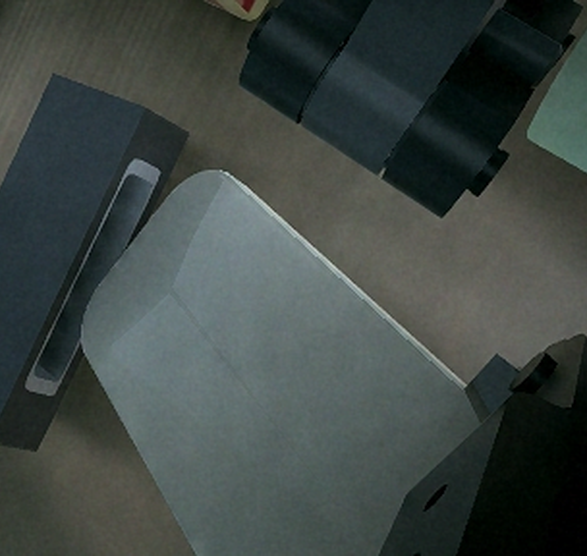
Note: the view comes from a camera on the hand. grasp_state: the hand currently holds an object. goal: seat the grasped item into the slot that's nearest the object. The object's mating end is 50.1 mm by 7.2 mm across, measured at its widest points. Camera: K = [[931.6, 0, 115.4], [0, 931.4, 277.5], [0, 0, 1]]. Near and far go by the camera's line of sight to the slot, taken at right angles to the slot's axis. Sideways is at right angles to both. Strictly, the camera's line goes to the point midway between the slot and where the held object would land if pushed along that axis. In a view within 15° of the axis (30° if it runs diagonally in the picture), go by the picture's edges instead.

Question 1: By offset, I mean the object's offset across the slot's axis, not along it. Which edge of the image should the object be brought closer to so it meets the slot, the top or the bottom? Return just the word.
bottom
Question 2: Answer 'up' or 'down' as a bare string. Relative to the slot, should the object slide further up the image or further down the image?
down
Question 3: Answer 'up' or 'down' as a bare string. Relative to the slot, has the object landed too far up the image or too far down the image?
up
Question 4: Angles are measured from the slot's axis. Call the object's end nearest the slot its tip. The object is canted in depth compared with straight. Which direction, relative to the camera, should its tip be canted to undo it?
Toward the camera
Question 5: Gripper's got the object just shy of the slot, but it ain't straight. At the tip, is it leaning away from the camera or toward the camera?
Away
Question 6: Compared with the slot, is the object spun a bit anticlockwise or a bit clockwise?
clockwise
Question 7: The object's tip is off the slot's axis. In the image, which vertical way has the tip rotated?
Up
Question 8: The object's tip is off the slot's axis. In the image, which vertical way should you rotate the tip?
Down
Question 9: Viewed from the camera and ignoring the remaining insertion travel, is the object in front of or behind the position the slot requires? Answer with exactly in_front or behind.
behind
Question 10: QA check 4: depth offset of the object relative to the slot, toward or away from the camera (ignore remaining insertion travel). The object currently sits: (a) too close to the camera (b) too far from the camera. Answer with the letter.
b
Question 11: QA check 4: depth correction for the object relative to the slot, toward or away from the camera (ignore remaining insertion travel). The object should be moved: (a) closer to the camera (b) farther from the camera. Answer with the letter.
a
